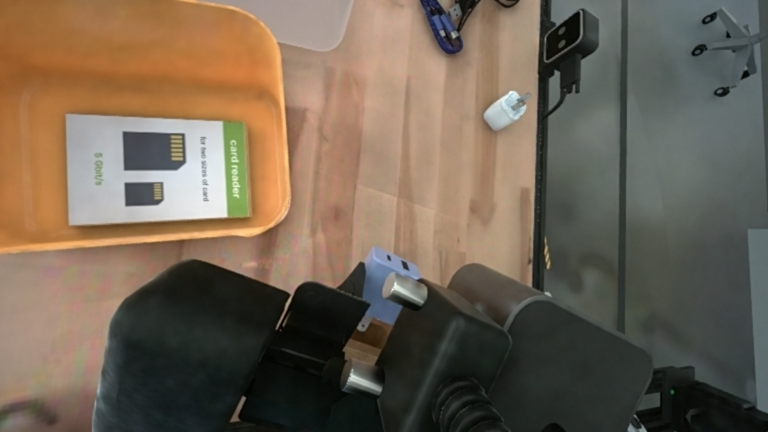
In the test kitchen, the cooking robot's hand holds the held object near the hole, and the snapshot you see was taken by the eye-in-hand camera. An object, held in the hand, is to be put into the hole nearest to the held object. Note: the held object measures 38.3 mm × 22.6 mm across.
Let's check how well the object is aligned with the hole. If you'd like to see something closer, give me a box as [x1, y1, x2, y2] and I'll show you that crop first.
[280, 230, 450, 400]
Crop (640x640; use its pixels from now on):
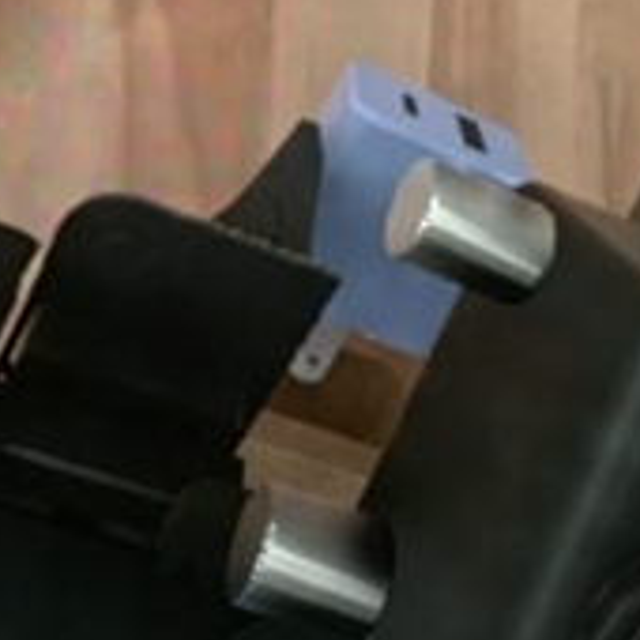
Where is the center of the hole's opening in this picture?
(318, 380)
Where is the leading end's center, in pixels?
(302, 352)
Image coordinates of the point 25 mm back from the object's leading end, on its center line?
(362, 253)
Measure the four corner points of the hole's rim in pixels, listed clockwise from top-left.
(230, 305), (398, 368), (414, 461), (223, 395)
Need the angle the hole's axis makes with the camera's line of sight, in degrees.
54
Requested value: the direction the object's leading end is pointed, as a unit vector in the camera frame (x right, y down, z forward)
[-0.48, 0.85, 0.21]
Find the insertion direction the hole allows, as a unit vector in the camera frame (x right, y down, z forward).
[-0.48, 0.85, 0.20]
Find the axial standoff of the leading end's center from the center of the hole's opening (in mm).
5.0
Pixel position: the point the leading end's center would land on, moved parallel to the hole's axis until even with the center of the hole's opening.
(291, 371)
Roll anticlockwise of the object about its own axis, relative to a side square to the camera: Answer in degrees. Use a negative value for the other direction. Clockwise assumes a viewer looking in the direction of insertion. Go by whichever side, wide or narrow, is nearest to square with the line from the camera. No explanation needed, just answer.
+20
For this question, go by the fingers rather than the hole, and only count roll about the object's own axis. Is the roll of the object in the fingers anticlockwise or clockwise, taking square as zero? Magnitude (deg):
1° clockwise
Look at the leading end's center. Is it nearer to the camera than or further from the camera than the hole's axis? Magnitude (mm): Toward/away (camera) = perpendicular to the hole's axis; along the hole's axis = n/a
2.8 mm nearer
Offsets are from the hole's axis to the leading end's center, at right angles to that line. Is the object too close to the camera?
Yes.
